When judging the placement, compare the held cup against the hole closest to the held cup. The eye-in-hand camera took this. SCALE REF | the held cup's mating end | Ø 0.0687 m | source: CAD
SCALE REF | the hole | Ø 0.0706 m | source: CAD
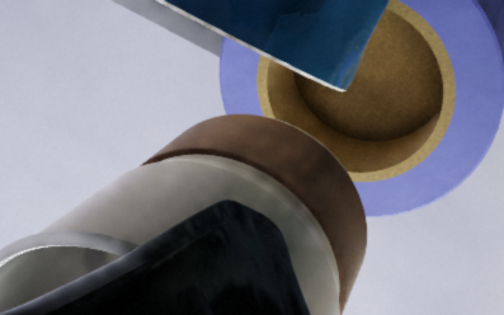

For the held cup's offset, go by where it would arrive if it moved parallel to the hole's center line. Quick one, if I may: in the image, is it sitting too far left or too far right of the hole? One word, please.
left
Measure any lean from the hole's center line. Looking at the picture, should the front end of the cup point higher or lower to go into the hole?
higher
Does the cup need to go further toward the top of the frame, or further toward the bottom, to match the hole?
Further toward the top
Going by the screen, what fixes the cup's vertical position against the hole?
Bring it higher
